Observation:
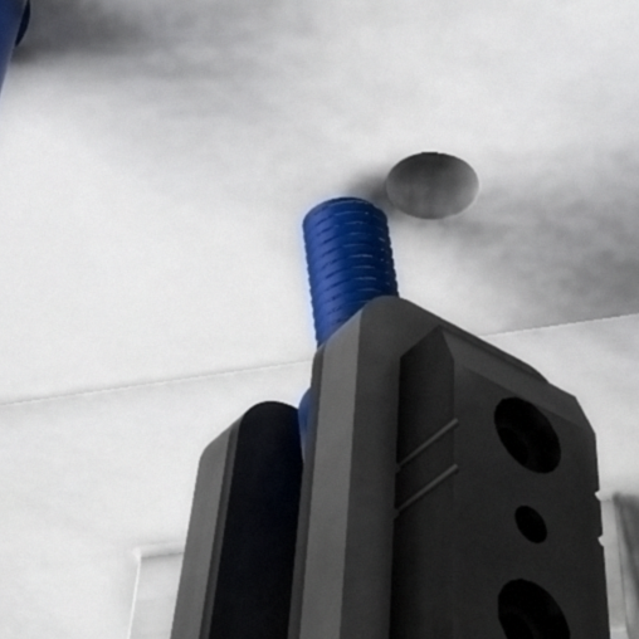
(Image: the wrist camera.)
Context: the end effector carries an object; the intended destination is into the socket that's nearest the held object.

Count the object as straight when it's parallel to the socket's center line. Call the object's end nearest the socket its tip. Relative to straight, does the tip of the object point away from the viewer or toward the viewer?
toward

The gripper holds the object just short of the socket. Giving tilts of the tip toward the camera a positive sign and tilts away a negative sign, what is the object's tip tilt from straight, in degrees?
+7°

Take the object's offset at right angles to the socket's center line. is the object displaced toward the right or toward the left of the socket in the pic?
toward the left

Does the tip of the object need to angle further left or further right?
Further right
